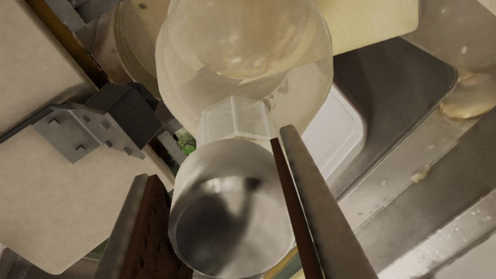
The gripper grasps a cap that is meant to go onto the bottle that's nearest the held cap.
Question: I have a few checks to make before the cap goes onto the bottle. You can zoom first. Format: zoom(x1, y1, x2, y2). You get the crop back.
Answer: zoom(170, 70, 360, 260)
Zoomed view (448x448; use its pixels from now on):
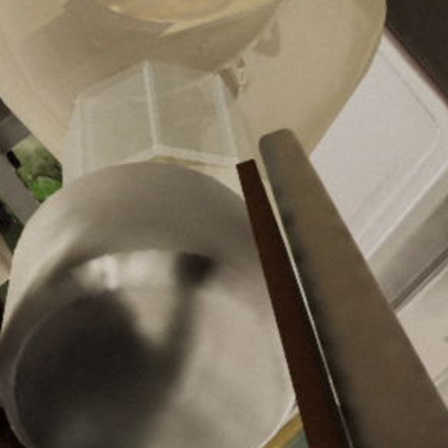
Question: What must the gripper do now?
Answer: Tilt the cap's rear end 15° to the far side, pivoting on its leading end. Shift the cap 3.4 mm right and 2.5 mm to the near side. Then push it straight on.
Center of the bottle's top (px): (167, 224)
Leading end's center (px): (143, 277)
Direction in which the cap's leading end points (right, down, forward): [-0.07, -0.45, 0.89]
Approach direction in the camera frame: [-0.10, -0.66, 0.74]
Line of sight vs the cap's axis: 33°
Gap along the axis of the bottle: 5.6 mm
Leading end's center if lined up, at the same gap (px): (171, 260)
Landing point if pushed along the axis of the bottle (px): (140, 242)
